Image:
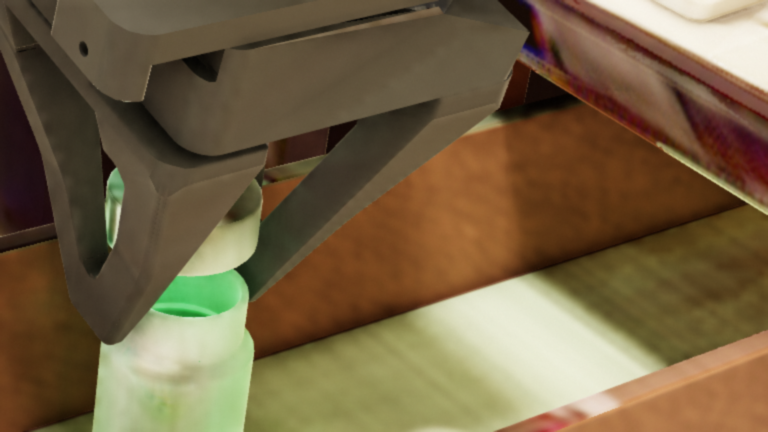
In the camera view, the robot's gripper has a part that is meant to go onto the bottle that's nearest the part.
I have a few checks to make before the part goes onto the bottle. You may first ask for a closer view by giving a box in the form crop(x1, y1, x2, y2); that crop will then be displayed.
crop(40, 80, 340, 380)
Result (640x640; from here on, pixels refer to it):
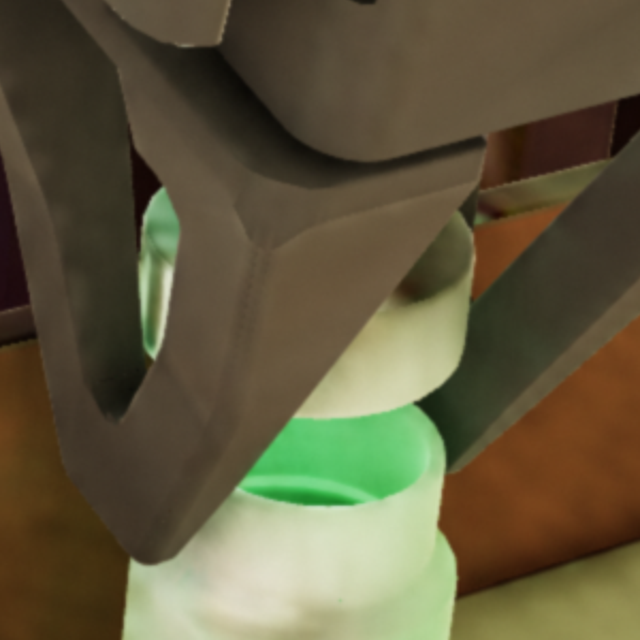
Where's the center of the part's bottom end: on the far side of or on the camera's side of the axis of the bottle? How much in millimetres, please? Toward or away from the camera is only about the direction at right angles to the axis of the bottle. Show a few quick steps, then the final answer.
Lower end at (299, 334), bottle at (309, 437)
Gap along the axis ≈ 9.3 mm
Pushed straight on, it lands at (289, 422)
Its miss has a component of 12.6 px away from the camera
Scale that way ≈ 5.81 px/mm
Offset = 12.6 / 5.81 = 2.2 mm
=> 2.2 mm to the far side
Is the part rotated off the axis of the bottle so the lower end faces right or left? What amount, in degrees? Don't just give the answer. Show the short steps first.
Lower end at (299, 334)
10 mm back along its center line: (309, 238)
If it were straight, that would be at (310, 238)
The difference has a component of 1.4 px left
At about 11.31 px/mm, that's 1.4 / 11.31 = 0.1 mm
Its top leans asin(0.1 / 10) = 1° that way, so its lower end points right
=> 1° right
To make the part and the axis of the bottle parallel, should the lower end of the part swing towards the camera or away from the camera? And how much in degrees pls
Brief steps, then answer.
Lower end at (299, 334)
10 mm back along its center line: (309, 238)
If it were straight, that would be at (310, 238)
The difference has a component of 0.2 px towards the camera
At about 5.53 px/mm, that's 0.2 / 5.53 = 0.0 mm
Its top leans asin(0.0 / 10) = 0° that way
=> 0°
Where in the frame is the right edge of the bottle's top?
(447, 453)
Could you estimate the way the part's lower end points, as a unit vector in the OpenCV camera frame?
[-0.13, 0.86, 0.49]
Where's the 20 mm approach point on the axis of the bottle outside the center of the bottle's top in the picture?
(332, 246)
